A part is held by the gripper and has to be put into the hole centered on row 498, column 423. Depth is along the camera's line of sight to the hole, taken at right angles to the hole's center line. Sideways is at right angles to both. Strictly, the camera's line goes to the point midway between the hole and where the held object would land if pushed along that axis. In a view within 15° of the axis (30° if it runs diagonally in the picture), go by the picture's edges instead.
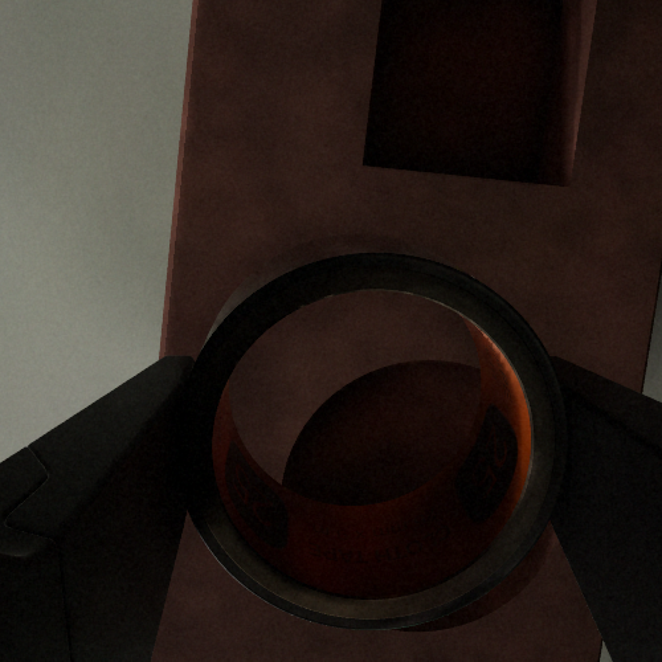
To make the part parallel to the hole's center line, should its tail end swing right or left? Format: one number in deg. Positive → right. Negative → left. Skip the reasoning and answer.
2
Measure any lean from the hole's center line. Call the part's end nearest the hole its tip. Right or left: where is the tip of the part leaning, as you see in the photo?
right
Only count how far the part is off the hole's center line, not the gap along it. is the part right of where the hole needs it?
no
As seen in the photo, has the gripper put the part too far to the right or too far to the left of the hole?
It has put it too far to the left.
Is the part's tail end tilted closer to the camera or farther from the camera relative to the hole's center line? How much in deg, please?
2° closer
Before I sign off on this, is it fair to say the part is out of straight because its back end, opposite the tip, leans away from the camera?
No
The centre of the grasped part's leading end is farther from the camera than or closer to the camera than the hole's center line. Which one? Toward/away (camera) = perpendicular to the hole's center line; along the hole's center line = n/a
Closer
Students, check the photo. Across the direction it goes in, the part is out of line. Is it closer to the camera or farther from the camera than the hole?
Closer
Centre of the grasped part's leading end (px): [353, 386]
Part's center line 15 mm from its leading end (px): [364, 418]
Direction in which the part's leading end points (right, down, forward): [0.05, -0.10, 0.99]
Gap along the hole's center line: 2.14 cm
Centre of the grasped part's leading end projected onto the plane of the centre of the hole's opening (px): [336, 351]
